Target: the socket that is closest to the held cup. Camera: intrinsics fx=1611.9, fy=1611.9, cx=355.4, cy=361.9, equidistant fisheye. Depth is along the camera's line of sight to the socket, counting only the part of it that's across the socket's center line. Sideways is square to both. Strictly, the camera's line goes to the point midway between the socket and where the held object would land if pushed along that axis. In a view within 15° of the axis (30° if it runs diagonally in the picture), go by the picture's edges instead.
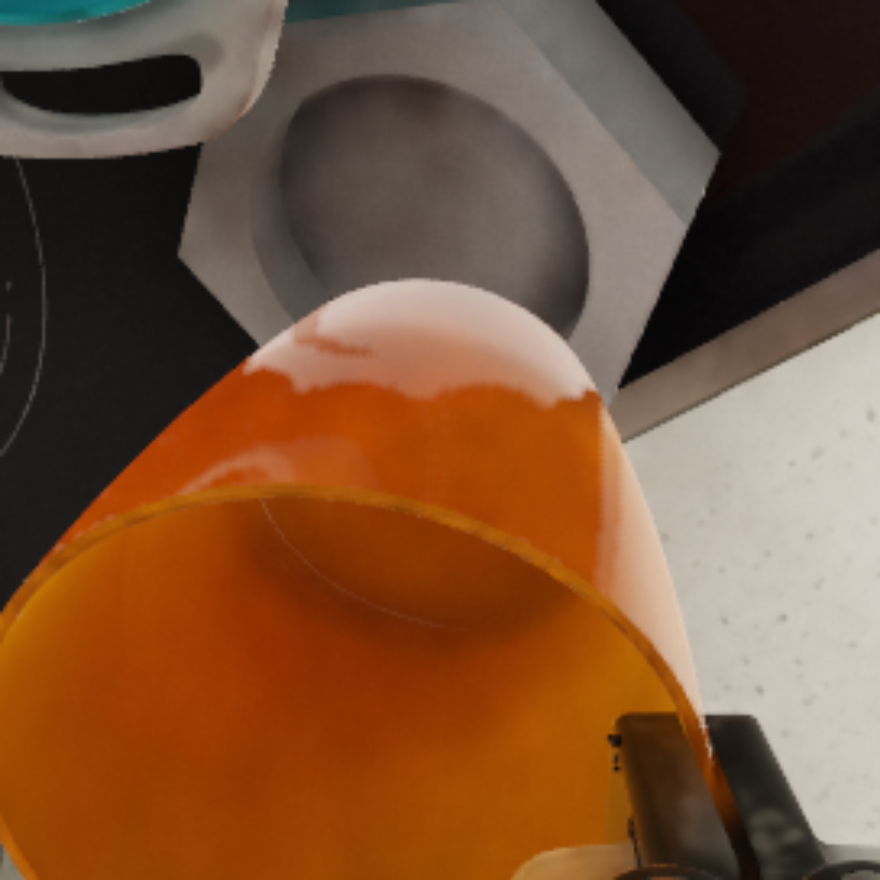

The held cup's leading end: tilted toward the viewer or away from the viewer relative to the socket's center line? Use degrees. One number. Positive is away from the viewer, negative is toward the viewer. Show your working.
Leading end at (430, 440)
50 mm back along its center line: (372, 648)
If it were straight, that would be at (288, 670)
The difference has a component of 56.3 px toward the viewer
At about 5.59 px/mm, that's 56.3 / 5.59 = 10.1 mm
Its rear end leans asin(10.1 / 50) = 12° that way, so its leading end points away from the viewer
Answer: 12

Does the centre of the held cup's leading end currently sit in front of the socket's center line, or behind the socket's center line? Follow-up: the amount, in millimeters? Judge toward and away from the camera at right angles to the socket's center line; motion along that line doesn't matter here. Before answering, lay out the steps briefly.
Leading end at (430, 440), socket at (413, 243)
Gap along the axis ≈ 32.6 mm
Pushed straight in, it lands at (499, 325)
Its miss has a component of 20.0 px away from the viewer
Scale that way ≈ 5.19 px/mm
Offset = 20.0 / 5.19 = 3.9 mm
Answer: Behind, 3.9 mm

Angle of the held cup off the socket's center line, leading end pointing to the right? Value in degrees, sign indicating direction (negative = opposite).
-7

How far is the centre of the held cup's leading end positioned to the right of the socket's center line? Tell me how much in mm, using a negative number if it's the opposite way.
18.4

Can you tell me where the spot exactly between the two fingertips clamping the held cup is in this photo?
(674, 797)

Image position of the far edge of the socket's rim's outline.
(338, 361)

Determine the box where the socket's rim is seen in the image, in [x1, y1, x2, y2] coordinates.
[248, 76, 589, 397]

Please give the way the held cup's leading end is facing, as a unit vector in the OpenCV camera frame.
[0.17, -0.44, 0.88]

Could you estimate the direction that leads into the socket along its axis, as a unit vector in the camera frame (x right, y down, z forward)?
[0.37, -0.52, 0.77]
